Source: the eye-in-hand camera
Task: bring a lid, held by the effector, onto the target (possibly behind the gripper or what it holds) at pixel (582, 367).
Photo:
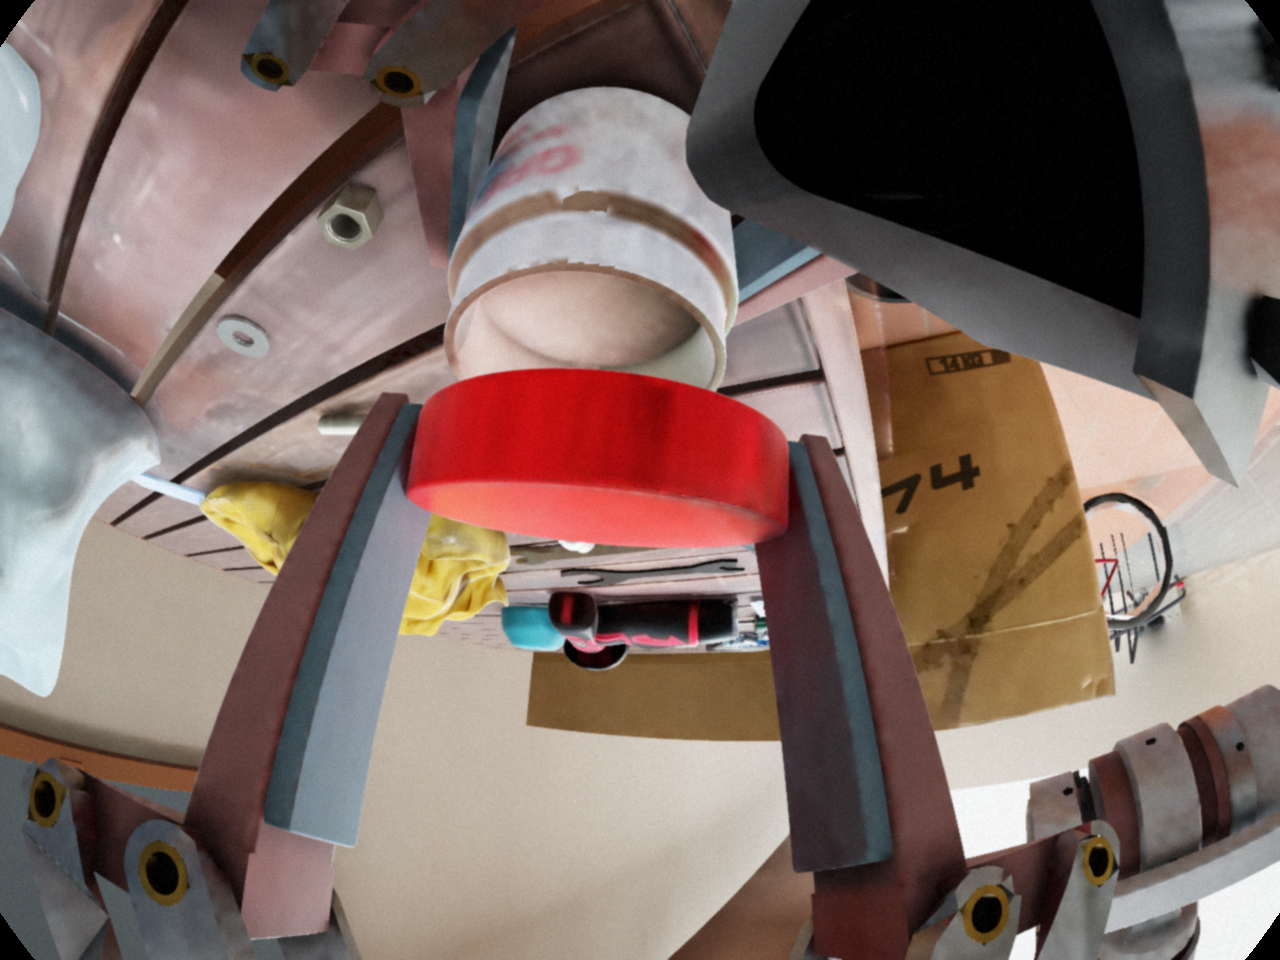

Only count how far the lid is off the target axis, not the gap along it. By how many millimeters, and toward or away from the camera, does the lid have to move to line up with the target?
5.5 mm away from the camera.
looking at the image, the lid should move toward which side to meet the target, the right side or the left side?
the left side
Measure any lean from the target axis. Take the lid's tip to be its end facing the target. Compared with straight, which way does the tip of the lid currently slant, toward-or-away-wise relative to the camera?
Toward the camera
